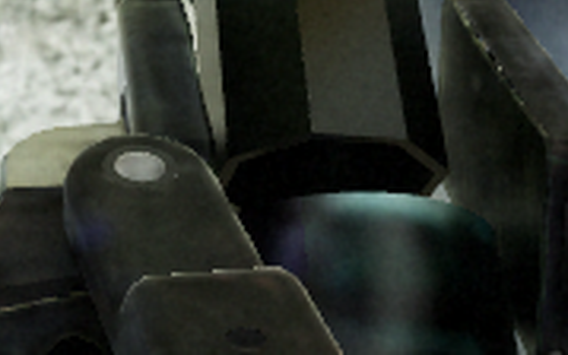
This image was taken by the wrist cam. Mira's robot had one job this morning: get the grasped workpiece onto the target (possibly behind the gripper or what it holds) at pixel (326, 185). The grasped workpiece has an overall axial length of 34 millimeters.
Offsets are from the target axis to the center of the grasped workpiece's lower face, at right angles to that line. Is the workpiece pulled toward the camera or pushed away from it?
pulled
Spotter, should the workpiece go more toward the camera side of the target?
No
